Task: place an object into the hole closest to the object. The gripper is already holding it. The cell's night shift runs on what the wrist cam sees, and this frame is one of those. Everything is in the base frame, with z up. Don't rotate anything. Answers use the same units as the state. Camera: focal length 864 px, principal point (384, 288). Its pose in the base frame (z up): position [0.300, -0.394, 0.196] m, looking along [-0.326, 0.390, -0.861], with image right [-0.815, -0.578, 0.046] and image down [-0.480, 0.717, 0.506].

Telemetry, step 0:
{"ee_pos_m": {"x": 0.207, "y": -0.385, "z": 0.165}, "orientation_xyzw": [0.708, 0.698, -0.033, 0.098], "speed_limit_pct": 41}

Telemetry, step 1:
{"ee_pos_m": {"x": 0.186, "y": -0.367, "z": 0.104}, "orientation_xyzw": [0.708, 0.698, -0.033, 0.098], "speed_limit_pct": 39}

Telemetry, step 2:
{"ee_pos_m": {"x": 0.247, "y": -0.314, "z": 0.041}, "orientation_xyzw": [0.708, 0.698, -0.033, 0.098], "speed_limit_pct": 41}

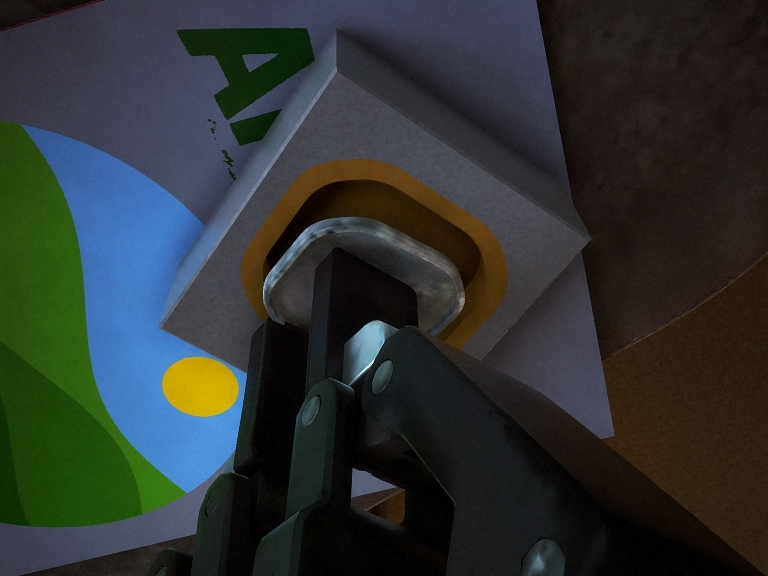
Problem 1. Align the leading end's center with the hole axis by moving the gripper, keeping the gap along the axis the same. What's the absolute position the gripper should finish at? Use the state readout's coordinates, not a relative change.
{"x": 0.245, "y": -0.315, "z": 0.041}
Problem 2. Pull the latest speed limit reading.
41%
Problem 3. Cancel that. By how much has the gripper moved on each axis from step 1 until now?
{"x": 0.061, "y": 0.053, "z": -0.063}
